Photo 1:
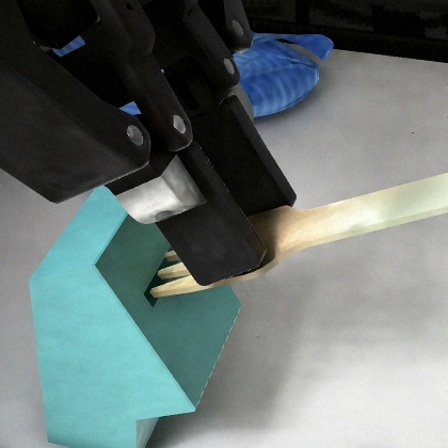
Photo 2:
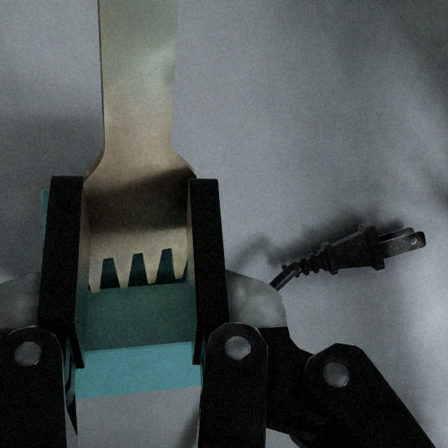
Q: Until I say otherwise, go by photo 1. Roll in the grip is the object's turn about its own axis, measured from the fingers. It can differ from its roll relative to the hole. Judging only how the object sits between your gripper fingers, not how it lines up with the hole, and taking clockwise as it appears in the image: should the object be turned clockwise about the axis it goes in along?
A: Yes
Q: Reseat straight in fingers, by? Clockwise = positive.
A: +12°
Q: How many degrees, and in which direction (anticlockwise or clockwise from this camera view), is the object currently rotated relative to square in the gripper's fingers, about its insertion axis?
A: 12°, anticlockwise
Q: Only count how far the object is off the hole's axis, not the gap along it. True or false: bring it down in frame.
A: True
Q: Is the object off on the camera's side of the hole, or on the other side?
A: the camera's side
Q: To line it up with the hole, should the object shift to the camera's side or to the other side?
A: the other side
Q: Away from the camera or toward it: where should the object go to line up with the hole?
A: Away from it
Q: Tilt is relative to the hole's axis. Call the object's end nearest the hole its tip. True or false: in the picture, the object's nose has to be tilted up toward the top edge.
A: True
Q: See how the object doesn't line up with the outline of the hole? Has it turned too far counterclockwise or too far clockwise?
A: counterclockwise
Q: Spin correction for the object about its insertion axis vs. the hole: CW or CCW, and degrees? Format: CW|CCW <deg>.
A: CW 7
